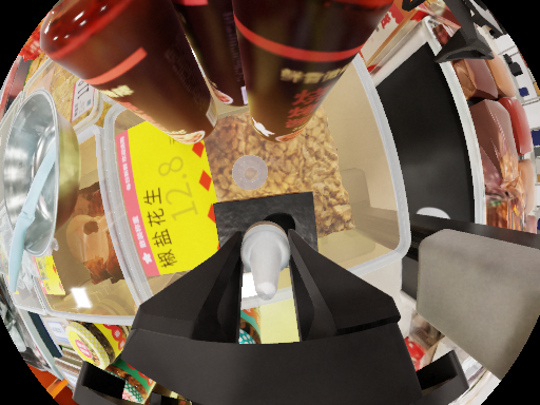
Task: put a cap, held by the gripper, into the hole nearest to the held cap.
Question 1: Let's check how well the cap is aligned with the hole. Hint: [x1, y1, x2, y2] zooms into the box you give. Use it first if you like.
[200, 200, 320, 320]
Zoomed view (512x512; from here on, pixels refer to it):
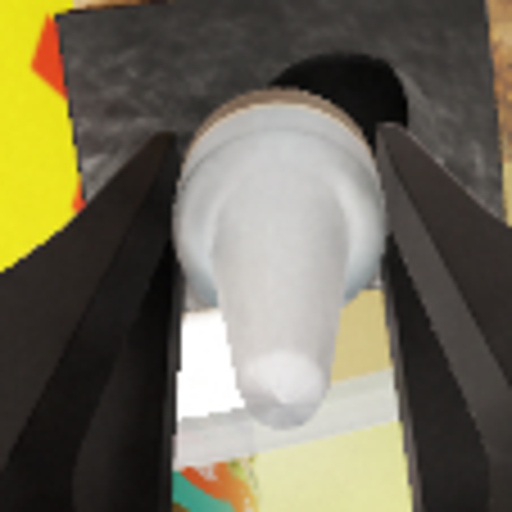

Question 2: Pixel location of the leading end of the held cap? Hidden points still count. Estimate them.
[278, 180]

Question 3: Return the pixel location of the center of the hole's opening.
[341, 149]

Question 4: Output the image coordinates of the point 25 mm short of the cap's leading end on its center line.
[280, 247]

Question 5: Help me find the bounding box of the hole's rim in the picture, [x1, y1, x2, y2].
[242, 52, 437, 242]

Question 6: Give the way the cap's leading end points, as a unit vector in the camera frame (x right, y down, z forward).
[-0.03, -0.12, 0.99]

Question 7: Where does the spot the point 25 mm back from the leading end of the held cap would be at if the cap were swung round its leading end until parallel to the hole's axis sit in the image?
[281, 233]

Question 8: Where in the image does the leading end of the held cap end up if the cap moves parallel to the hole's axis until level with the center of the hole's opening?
[278, 175]

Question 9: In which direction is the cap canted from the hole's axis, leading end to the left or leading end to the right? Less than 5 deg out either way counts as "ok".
ok

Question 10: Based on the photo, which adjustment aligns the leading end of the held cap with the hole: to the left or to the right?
right

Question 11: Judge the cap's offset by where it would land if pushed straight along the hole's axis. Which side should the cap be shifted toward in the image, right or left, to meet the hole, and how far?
Right, 9 mm

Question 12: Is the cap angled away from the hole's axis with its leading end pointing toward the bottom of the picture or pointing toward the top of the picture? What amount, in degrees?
up, 4 deg

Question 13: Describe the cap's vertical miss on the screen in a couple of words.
Too far down
